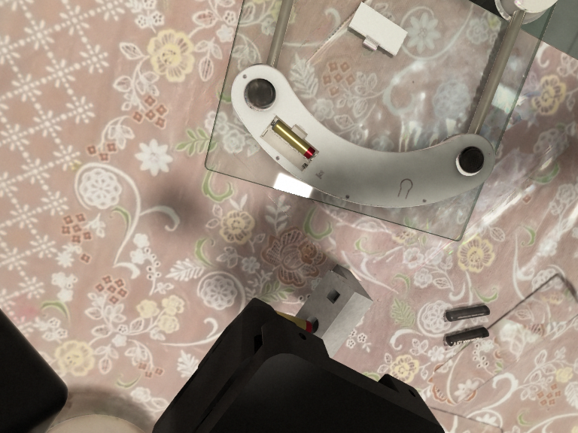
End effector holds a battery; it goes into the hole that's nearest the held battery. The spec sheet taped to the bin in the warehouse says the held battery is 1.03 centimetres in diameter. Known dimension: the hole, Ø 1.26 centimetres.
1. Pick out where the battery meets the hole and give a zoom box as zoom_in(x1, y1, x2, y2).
zoom_in(260, 270, 360, 370)
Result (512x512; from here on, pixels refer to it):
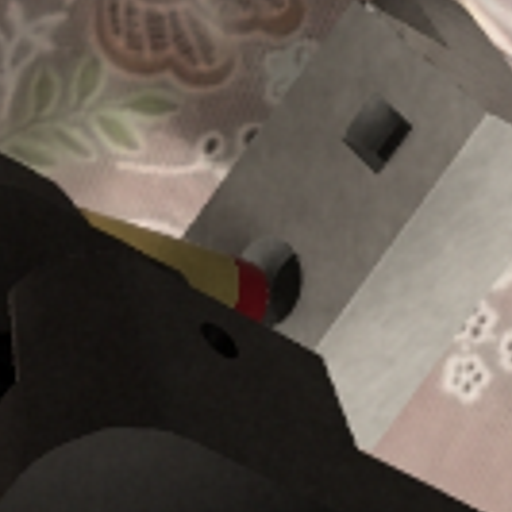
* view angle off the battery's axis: 45°
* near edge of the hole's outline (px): (301, 291)
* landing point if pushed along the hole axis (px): (262, 303)
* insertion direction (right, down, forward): [0.64, 0.44, 0.63]
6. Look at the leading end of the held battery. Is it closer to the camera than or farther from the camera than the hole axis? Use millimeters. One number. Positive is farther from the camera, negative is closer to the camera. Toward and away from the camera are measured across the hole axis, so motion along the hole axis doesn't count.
-0.1
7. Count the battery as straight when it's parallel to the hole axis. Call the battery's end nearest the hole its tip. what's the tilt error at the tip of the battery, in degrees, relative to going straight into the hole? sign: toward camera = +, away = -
+8°
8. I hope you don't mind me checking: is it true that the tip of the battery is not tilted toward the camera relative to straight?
No
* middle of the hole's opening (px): (267, 281)
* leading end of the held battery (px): (251, 300)
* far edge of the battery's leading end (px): (230, 293)
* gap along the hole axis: 2.7 mm
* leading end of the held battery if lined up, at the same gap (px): (256, 278)
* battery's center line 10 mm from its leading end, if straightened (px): (210, 288)
